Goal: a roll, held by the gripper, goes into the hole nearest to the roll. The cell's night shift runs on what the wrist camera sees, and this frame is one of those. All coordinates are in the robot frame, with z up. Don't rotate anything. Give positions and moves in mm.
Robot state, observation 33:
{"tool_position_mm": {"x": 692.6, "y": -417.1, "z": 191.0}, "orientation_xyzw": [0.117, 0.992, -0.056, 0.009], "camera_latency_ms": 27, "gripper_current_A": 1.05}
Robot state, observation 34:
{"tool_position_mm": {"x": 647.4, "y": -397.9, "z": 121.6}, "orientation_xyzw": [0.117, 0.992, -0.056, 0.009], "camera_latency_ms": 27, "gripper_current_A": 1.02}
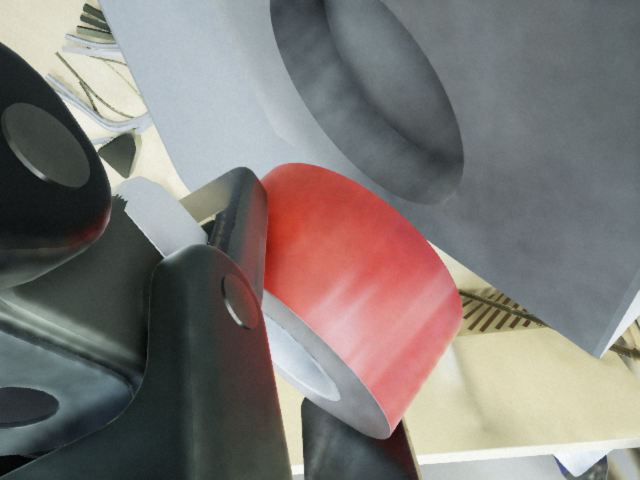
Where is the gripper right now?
{"x": 647.4, "y": -397.9, "z": 121.6}

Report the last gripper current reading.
1.02 A

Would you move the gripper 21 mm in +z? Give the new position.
{"x": 647.4, "y": -397.9, "z": 142.6}
